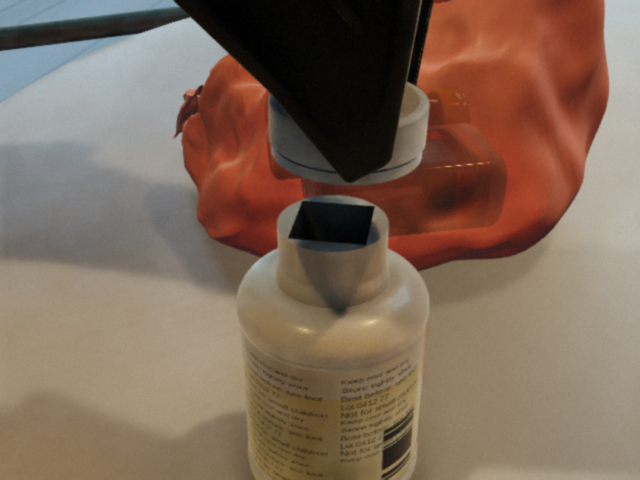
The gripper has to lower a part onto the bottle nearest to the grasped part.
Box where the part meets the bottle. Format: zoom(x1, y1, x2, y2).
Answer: zoom(210, 70, 490, 350)
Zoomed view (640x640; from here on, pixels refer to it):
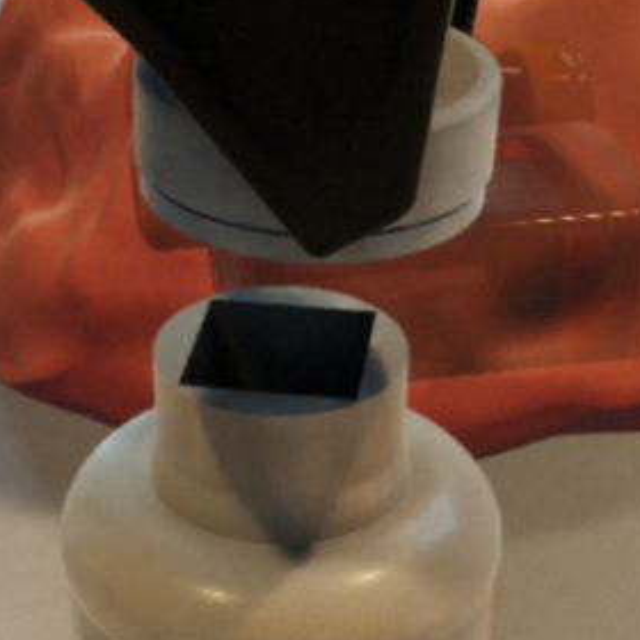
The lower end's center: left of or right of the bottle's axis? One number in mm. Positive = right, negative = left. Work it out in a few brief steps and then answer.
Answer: Lower end at [312, 183], bottle at [280, 347]
Gap along the axis ≈ 24.1 mm
Pushed straight on, it lands at [310, 369]
Its miss has a component of 29.7 px right
Scale that way ≈ 8.37 px/mm
Offset = 29.7 / 8.37 = 3.5 mm
Final answer: 3.5
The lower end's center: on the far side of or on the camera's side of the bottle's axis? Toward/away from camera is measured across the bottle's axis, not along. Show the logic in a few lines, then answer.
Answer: Lower end at [312, 183], bottle at [280, 347]
Gap along the axis ≈ 24.1 mm
Pushed straight on, it lands at [310, 369]
Its miss has a component of 21.8 px towards the camera
Scale that way ≈ 4.29 px/mm
Offset = 21.8 / 4.29 = 5.1 mm
Final answer: Camera's side
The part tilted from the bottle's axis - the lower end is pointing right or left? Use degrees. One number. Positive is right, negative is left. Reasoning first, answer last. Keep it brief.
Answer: Lower end at [312, 183]
10 mm back along its center line: [316, 98]
If it were straight, that would be at [313, 98]
The difference has a component of 2.8 px right
At about 9.26 px/mm, that's 2.8 / 9.26 = 0.3 mm
Its top leans asin(0.3 / 10) = 2° that way, so its lower end points left
Final answer: -2
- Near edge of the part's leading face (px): [313, 263]
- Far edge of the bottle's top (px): [281, 285]
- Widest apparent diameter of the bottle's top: 255 px
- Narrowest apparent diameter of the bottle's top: 129 px
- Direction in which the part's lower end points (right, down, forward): [-0.02, 0.85, 0.53]
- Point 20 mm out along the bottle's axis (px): [280, 196]
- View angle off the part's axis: 65°
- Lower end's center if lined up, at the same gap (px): [280, 163]
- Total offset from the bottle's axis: 6.2 mm
